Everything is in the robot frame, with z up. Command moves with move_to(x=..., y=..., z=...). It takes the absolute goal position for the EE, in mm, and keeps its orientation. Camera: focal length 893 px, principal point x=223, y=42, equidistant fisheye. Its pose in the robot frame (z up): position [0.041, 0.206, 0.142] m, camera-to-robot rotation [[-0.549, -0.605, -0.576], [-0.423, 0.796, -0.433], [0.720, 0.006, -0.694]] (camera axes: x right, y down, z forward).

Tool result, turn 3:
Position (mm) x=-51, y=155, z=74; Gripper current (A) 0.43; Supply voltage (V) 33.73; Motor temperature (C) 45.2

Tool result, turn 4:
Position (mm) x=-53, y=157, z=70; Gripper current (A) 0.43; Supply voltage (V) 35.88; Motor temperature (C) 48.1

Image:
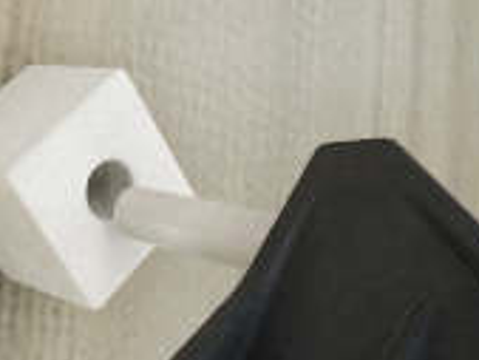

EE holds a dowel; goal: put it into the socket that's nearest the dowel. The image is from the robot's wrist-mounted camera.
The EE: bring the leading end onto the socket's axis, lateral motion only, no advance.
move_to(x=-49, y=156, z=70)
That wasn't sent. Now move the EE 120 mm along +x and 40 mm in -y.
move_to(x=67, y=117, z=70)
